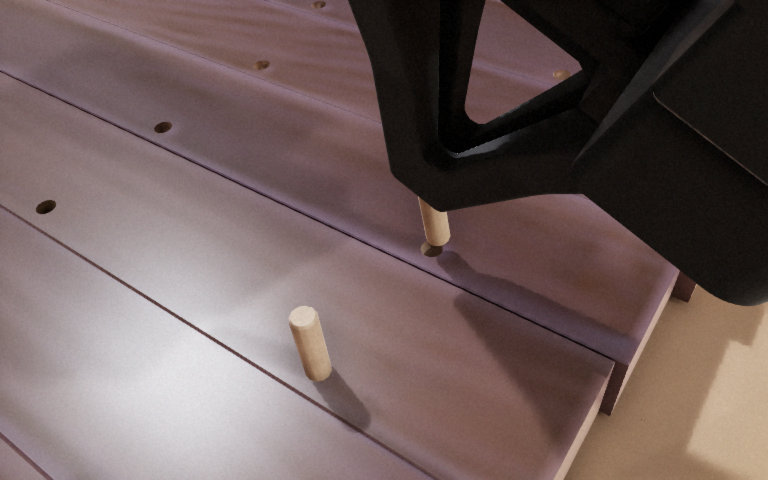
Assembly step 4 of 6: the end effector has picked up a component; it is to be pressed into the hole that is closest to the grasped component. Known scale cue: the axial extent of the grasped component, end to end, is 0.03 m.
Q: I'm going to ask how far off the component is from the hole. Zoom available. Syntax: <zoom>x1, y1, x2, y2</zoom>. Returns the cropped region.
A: <zoom>380, 180, 480, 280</zoom>
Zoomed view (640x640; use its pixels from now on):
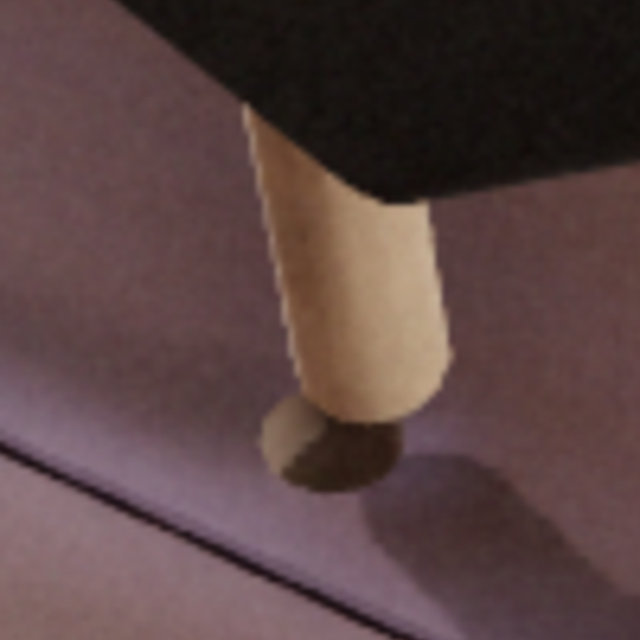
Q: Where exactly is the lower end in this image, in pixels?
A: (374, 376)
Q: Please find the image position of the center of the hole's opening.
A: (332, 438)
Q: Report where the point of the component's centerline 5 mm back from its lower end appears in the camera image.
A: (357, 279)
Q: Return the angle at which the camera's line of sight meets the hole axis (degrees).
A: 41
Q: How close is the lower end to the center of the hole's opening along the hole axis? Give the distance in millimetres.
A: 4.2 mm
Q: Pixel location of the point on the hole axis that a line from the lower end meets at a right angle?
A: (329, 363)
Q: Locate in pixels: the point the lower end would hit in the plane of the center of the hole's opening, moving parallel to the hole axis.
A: (376, 451)
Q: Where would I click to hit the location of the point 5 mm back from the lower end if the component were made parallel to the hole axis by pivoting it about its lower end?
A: (372, 283)
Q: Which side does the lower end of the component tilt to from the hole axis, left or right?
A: Right
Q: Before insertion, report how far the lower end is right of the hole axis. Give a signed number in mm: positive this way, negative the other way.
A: +1.6
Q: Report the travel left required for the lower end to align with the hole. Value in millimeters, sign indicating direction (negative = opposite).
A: +1.6
